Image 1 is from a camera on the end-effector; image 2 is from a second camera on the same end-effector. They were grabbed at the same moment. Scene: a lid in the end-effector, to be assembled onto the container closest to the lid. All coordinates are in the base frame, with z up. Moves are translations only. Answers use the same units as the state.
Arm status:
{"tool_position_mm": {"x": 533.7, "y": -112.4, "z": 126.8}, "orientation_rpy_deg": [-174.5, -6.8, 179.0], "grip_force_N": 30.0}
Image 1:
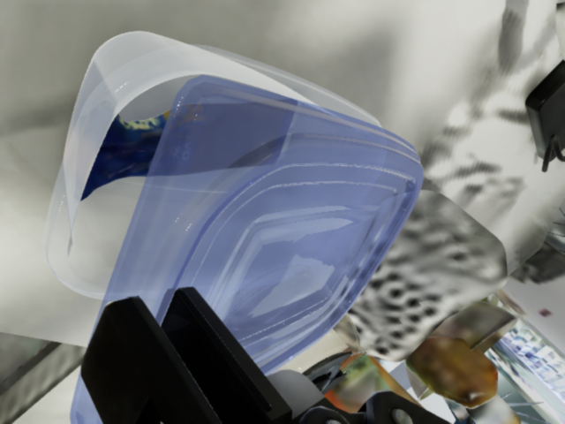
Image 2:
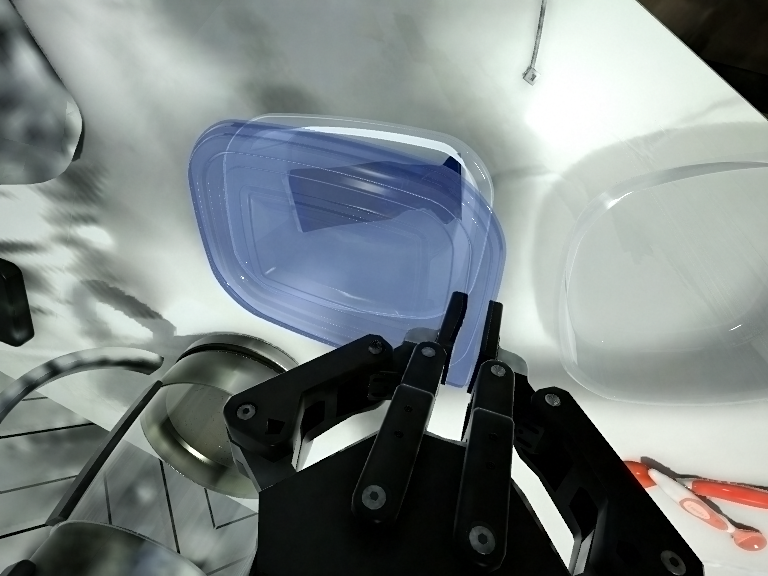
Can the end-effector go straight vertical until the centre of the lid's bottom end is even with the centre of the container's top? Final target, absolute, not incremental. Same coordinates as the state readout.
{"x": 533.7, "y": -112.4, "z": 88.4}

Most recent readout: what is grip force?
30.0 N

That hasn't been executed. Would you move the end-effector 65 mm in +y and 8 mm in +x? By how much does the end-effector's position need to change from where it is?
{"x": 8.0, "y": 65.0, "z": 0.0}
